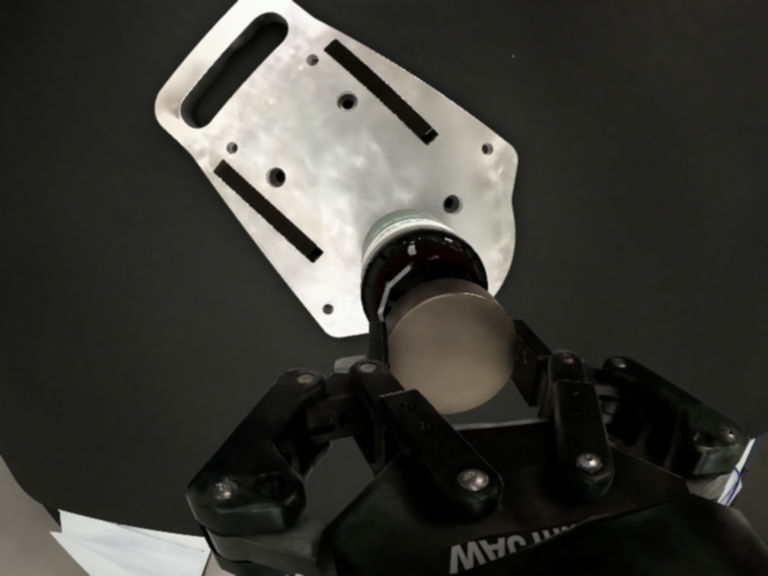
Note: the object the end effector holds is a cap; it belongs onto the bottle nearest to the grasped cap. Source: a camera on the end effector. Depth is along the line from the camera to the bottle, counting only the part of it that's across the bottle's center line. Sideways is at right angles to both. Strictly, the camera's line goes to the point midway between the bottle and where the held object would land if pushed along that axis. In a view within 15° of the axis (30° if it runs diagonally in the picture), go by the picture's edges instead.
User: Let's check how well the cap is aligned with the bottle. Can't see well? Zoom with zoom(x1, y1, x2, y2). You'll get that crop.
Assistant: zoom(320, 220, 570, 470)
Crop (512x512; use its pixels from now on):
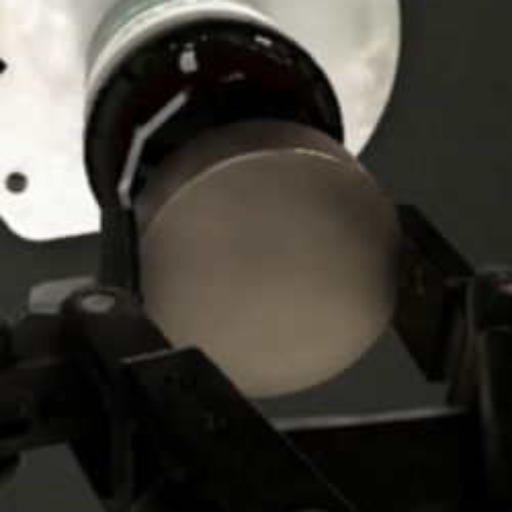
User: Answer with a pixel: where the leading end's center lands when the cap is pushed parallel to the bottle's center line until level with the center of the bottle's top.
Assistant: (253, 237)
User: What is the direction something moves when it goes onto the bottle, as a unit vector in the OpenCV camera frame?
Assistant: [-0.05, -0.30, 0.95]
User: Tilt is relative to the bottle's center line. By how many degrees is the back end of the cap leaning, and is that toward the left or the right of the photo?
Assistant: 2°, toward the left.
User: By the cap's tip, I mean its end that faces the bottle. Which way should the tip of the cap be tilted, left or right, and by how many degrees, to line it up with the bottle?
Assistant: Left, 2 degrees
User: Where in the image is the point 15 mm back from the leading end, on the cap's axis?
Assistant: (268, 277)
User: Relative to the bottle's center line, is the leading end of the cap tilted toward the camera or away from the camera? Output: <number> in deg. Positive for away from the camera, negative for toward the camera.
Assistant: -1
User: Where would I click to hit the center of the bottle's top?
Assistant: (235, 191)
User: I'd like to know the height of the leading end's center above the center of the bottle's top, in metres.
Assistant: 0.003 m
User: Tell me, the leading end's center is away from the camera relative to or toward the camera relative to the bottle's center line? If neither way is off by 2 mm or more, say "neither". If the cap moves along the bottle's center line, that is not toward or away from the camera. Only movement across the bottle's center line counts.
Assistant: Away
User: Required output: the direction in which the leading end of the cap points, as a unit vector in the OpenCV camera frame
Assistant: [-0.02, -0.33, 0.94]
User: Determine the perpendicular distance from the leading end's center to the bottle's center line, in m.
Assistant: 0.011 m
